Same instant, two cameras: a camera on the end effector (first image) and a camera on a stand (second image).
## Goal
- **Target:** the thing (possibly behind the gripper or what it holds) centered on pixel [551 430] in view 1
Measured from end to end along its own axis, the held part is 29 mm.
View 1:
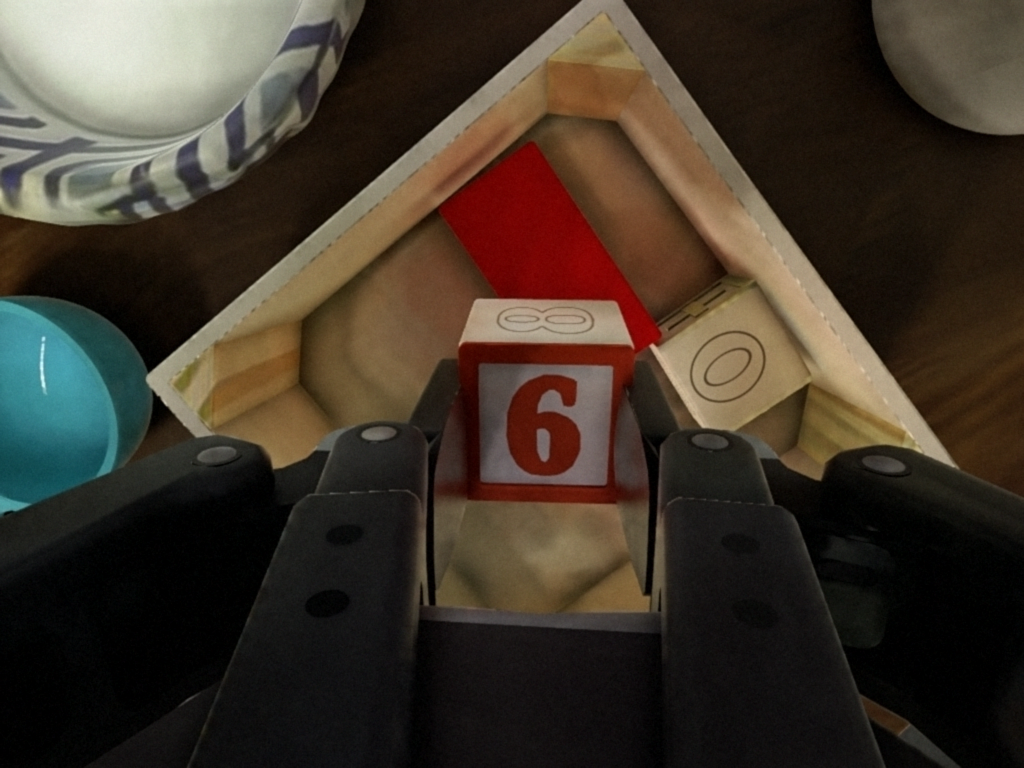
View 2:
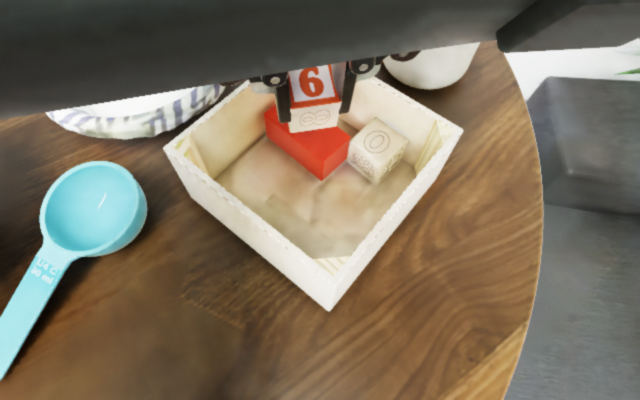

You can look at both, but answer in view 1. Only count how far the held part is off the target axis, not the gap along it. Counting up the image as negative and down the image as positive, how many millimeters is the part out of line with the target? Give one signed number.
-15.9 mm
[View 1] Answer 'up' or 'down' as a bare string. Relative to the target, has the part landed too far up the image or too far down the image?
up
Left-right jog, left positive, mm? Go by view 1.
-1.7 mm
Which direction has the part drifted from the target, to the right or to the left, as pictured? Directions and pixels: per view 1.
It has drifted to the left.
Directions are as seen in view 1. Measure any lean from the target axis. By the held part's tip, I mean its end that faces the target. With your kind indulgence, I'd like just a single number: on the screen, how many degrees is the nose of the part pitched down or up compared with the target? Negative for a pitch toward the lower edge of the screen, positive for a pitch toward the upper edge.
+10.2°
